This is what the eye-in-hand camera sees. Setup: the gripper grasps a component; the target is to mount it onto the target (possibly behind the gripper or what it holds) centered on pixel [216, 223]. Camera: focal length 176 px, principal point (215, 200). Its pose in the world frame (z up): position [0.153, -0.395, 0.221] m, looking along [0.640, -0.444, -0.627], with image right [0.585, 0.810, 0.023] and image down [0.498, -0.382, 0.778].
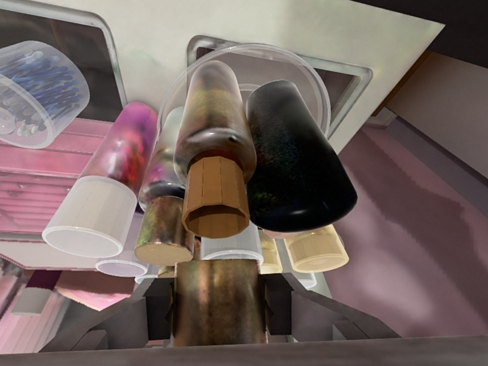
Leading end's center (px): (217, 261)
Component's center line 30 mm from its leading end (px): (220, 337)
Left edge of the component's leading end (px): (176, 263)
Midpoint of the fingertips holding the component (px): (218, 288)
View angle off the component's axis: 87.2°
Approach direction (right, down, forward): [-0.02, -0.78, 0.63]
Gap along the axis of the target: 16.2 mm
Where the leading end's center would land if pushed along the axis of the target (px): (216, 232)

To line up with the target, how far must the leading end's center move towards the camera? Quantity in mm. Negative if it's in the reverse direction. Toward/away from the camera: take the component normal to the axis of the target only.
+8.9

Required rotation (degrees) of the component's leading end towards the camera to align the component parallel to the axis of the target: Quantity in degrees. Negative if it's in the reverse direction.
-16.8

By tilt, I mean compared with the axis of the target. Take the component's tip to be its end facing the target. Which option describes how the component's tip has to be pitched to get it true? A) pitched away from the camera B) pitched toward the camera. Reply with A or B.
A

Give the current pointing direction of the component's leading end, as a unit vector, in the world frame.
[-0.24, 0.16, -0.96]

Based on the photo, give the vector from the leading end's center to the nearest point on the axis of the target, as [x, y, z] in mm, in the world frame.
[-7.3, 5.0, 0.0]

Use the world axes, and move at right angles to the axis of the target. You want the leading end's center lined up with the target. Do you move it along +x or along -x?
-x
